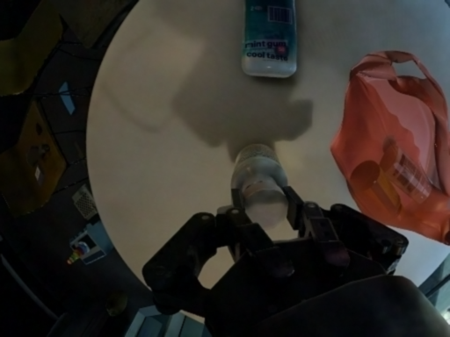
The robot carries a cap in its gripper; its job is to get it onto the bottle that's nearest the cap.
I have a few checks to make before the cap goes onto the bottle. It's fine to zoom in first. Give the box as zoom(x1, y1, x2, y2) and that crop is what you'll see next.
zoom(210, 180, 310, 280)
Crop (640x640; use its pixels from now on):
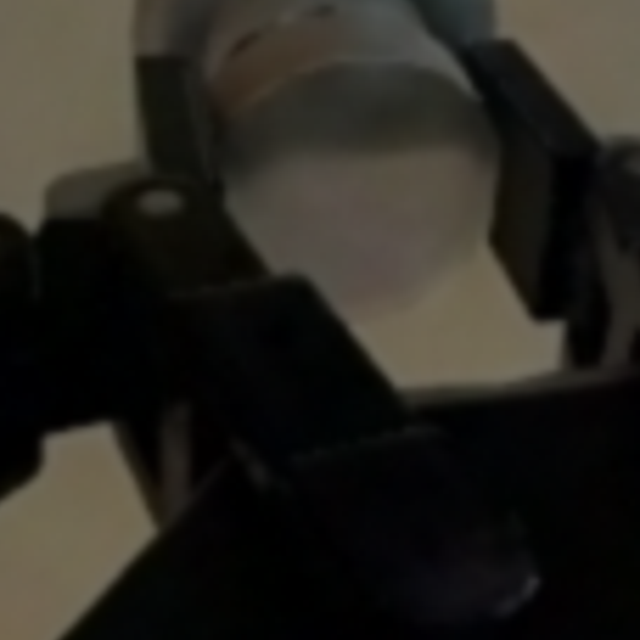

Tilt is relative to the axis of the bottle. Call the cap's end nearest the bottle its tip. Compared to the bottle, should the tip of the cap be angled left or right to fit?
Right.

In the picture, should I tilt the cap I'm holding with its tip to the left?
No

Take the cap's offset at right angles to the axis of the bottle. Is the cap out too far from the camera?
Yes

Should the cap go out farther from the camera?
No

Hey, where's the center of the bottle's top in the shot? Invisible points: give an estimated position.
(322, 114)

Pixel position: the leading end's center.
(332, 149)

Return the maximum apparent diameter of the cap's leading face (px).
301

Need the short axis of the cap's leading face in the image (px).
251

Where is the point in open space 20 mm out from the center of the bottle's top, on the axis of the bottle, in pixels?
(329, 190)

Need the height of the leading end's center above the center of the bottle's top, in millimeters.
7

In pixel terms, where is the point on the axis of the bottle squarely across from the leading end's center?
(325, 139)

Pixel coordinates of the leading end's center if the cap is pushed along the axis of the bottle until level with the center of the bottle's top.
(329, 123)

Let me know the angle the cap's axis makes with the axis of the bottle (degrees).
8
